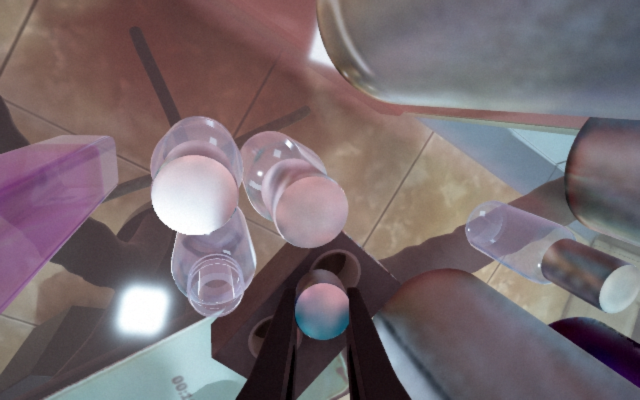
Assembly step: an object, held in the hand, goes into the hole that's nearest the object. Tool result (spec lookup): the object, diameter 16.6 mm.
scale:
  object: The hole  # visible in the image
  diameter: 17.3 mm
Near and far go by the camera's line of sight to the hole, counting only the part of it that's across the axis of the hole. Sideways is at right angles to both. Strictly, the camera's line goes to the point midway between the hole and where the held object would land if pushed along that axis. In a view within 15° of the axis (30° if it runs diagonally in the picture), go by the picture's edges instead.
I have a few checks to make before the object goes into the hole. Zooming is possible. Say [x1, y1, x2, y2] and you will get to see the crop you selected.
[250, 230, 390, 370]
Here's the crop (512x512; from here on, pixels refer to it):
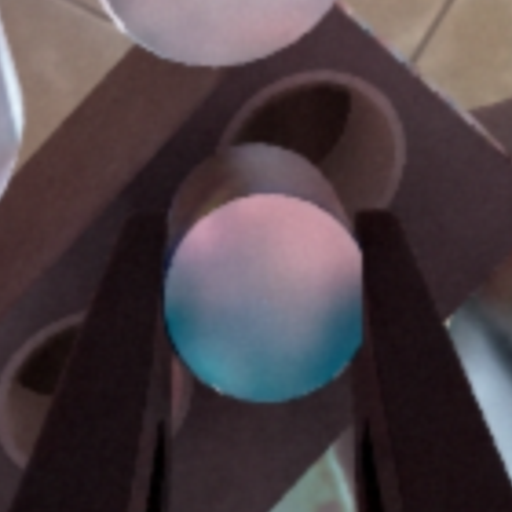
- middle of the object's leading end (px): (255, 232)
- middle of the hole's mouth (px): (310, 164)
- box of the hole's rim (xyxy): [224, 81, 394, 246]
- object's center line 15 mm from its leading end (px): (263, 275)
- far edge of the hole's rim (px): (350, 229)
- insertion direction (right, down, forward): [-0.27, -0.26, 0.93]
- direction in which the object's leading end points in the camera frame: [-0.05, 0.00, 1.00]
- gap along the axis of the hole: 4 mm
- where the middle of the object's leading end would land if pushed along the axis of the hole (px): (243, 210)

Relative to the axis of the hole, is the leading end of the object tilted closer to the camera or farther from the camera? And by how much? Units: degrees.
20° farther

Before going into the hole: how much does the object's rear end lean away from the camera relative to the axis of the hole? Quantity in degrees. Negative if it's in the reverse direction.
-20

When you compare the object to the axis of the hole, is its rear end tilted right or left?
left

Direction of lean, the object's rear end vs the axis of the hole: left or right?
left

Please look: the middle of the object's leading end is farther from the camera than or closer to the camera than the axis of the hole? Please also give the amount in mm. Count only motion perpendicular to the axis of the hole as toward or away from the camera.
0 mm
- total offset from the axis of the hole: 8 mm
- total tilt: 20°
